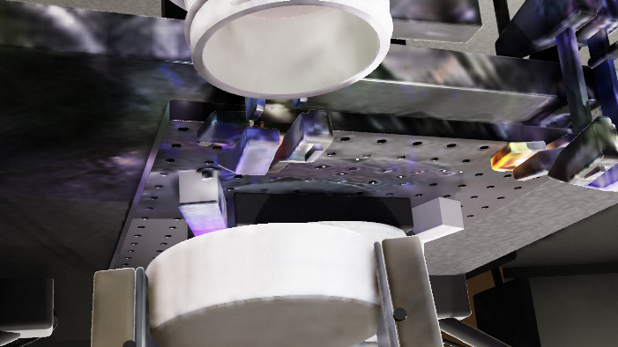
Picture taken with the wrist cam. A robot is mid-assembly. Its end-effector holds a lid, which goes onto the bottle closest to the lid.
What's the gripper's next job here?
Tilt the lid's rear end 6° to the far side, pivoting on its leading end. Shift the lid 0.0080 m right and 0.0076 m to the near side. Then push it straight on.

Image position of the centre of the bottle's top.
(291, 55)

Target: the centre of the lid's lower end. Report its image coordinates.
(266, 270)

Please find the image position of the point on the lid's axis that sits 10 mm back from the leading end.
(270, 327)

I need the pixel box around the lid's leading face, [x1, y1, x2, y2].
[145, 222, 382, 307]

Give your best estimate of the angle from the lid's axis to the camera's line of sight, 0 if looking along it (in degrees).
70

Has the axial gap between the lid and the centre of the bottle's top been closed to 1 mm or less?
no

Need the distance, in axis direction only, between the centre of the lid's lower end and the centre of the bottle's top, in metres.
0.0364

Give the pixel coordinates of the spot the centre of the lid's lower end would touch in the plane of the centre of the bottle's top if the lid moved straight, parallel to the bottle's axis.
(249, 79)
